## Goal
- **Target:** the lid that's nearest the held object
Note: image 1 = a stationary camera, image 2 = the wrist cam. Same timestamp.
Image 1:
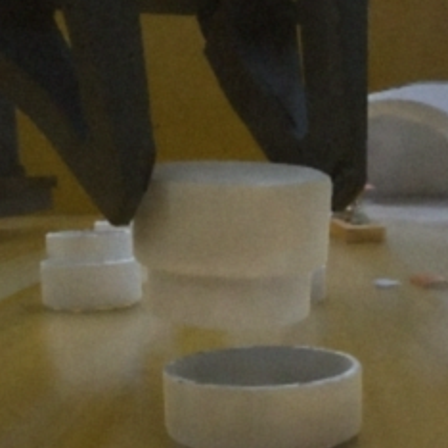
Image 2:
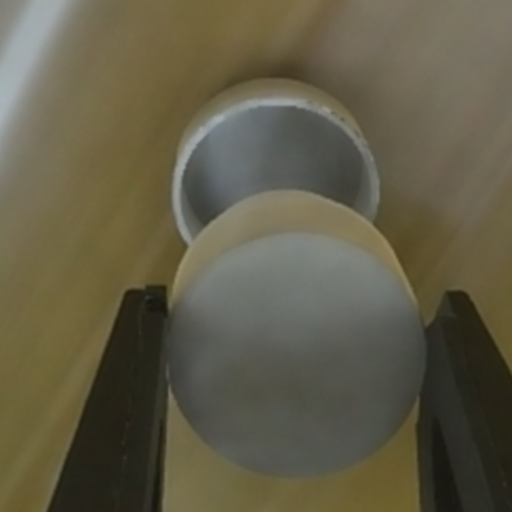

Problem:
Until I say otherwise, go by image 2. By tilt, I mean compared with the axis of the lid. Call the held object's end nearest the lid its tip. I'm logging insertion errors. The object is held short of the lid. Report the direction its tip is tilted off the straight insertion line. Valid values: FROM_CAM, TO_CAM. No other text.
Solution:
FROM_CAM
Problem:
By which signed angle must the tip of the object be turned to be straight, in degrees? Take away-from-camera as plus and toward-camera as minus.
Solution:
-7°
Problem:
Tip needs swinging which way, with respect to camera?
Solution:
Toward the camera.
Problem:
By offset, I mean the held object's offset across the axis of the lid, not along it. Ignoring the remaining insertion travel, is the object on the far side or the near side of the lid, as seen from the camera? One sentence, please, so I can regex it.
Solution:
It is on the far side.
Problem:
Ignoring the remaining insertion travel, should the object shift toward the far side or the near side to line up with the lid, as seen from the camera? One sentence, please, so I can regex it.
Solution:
It should shift toward the near side.
